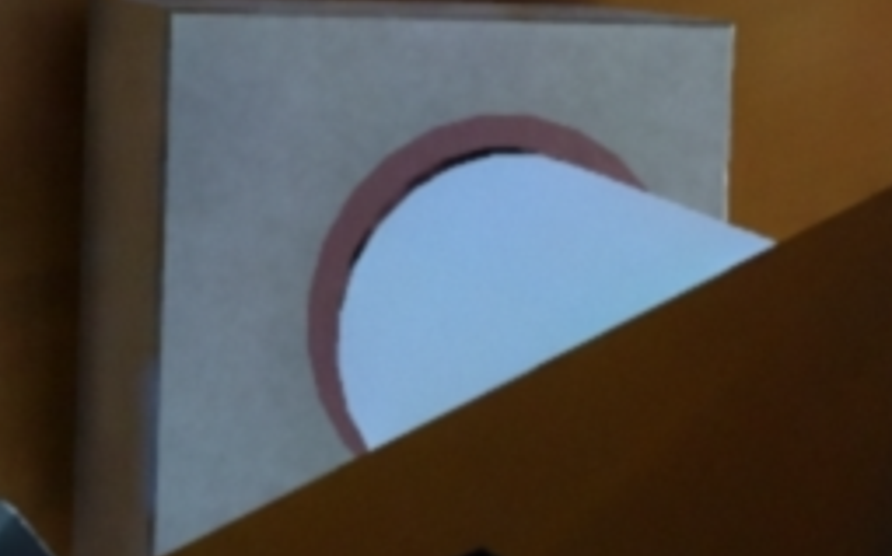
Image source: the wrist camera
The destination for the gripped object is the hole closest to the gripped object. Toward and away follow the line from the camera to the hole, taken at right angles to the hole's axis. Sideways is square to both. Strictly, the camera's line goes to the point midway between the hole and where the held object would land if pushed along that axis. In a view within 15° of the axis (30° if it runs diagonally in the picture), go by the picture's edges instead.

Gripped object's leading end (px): (503, 331)
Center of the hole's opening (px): (499, 314)
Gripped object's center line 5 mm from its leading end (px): (525, 343)
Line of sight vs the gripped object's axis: 19°
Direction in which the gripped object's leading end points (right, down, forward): [-0.47, -0.08, 0.88]
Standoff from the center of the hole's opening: 27.9 mm
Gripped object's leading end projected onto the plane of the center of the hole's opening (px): (401, 282)
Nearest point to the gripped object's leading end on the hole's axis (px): (611, 365)
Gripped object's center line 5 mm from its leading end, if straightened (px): (524, 341)

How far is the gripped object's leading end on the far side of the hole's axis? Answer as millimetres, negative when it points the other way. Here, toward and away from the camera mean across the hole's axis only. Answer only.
-8.0

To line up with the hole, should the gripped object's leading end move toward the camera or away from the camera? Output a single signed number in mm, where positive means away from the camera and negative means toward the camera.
+8.0

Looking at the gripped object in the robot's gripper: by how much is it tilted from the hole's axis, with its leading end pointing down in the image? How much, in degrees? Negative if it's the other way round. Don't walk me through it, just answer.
-2
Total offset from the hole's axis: 8.1 mm
